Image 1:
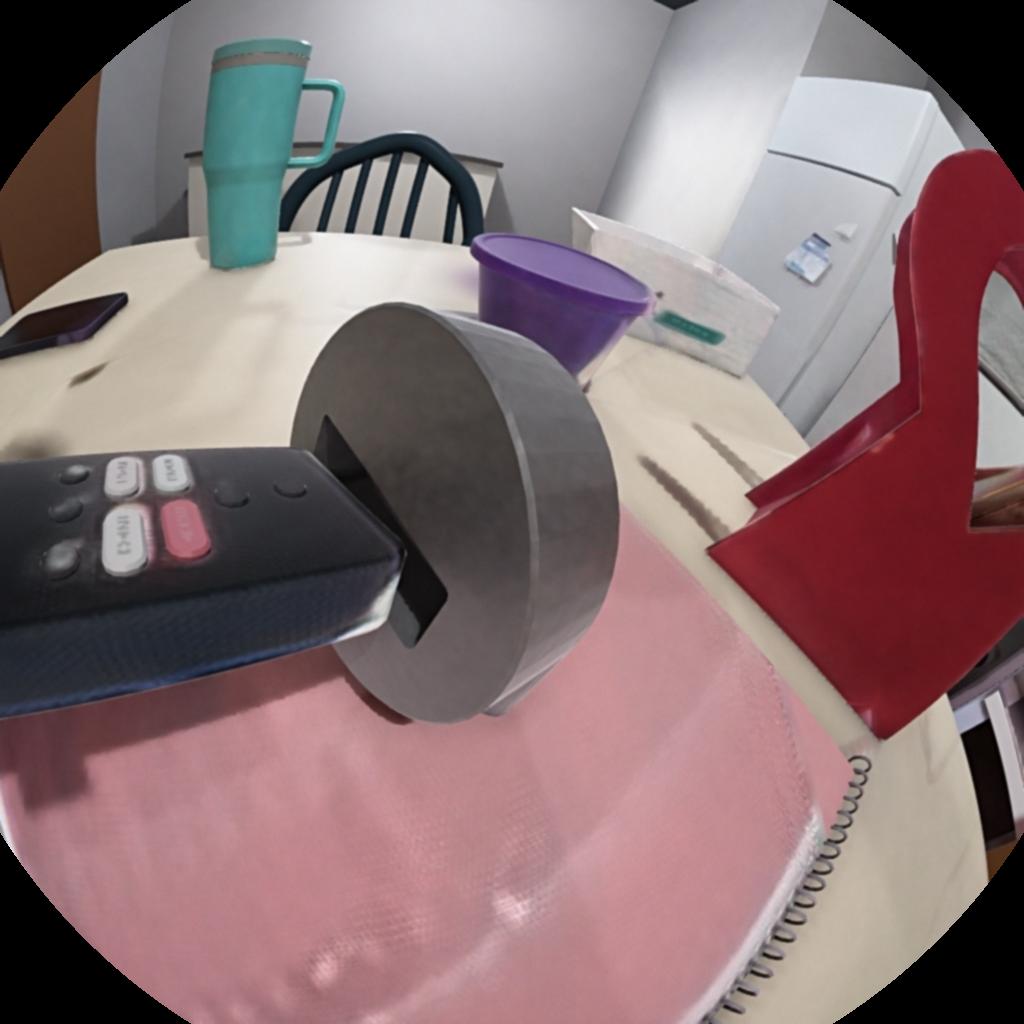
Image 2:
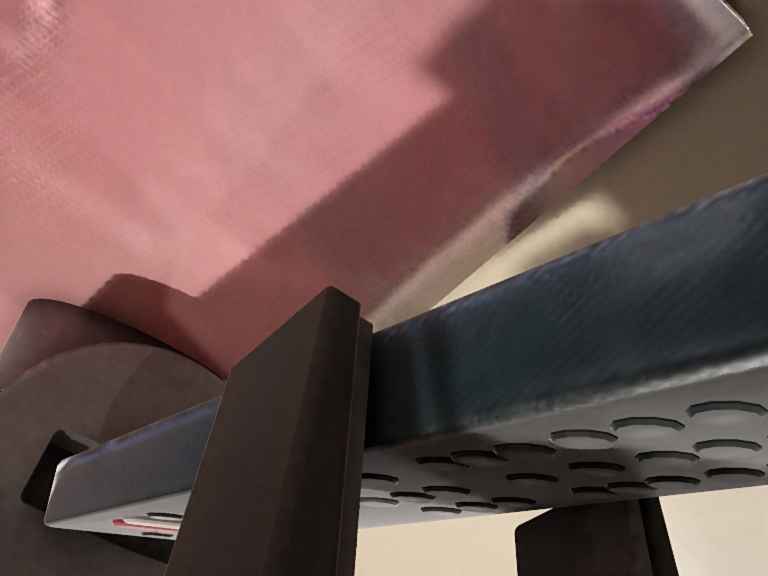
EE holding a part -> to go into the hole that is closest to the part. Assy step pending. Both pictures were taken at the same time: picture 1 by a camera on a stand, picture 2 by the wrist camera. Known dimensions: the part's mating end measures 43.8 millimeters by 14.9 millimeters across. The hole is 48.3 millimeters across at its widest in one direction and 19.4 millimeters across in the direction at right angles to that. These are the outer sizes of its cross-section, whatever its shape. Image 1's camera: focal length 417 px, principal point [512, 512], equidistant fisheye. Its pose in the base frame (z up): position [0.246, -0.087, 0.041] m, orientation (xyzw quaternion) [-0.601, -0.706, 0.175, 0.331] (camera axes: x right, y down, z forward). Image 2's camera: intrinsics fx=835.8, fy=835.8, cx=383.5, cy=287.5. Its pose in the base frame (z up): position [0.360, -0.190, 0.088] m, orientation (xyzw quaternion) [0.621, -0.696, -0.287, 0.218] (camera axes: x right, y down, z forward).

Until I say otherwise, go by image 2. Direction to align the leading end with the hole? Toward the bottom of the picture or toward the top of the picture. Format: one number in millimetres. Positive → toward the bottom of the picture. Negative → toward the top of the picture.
-0.5

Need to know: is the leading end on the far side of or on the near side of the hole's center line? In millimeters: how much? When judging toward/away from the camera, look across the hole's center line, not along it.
far side, 0.2 mm

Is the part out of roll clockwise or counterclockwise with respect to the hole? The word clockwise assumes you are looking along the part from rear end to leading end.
counterclockwise

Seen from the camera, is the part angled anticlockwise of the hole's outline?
Yes

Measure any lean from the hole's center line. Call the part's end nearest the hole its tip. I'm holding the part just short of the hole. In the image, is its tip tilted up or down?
Up

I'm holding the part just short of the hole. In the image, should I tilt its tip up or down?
Down

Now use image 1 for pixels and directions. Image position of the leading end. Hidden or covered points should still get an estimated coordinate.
[343, 522]

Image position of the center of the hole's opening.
[360, 522]

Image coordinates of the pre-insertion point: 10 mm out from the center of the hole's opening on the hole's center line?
[312, 531]

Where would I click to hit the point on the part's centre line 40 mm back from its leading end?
[118, 550]

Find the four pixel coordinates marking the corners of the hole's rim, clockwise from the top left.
[326, 408], [452, 591], [411, 656], [306, 480]

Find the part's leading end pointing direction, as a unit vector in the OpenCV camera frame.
[0.63, -0.09, 0.77]

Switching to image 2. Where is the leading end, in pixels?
[139, 504]

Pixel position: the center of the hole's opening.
[132, 504]

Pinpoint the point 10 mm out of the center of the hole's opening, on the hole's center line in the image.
[149, 499]

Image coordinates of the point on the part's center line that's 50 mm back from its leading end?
[240, 482]

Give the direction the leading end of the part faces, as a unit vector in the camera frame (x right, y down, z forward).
[-0.60, 0.28, 0.75]

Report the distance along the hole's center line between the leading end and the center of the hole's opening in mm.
3.5 mm

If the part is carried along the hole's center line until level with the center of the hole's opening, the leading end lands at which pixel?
[134, 506]

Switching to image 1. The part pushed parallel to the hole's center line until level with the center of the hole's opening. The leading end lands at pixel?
[359, 520]
